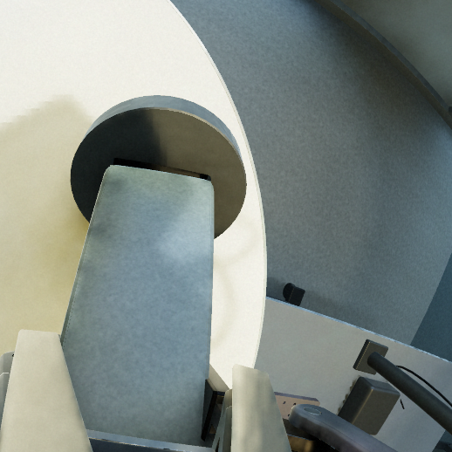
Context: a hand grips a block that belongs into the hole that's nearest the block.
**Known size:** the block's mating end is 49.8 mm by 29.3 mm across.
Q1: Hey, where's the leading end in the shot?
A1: (157, 192)
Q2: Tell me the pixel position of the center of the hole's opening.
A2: (157, 189)
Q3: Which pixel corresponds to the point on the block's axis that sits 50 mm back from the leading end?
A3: (145, 275)
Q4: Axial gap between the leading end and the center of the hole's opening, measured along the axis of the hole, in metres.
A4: 0.014 m
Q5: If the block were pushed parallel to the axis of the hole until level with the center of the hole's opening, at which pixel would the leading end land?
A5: (159, 177)
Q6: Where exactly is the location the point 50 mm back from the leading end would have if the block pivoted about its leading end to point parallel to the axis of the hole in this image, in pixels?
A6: (148, 263)
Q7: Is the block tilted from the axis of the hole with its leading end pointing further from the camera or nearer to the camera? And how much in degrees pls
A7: Nearer, 8°
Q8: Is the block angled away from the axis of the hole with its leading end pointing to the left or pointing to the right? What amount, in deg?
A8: Right, 1°
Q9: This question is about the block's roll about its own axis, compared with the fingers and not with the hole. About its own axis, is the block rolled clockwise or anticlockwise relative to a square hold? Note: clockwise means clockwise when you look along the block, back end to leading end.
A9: Anticlockwise
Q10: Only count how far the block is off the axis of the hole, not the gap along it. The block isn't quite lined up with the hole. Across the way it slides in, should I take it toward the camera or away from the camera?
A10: away
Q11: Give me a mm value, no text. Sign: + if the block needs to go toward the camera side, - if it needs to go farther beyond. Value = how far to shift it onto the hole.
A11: -8
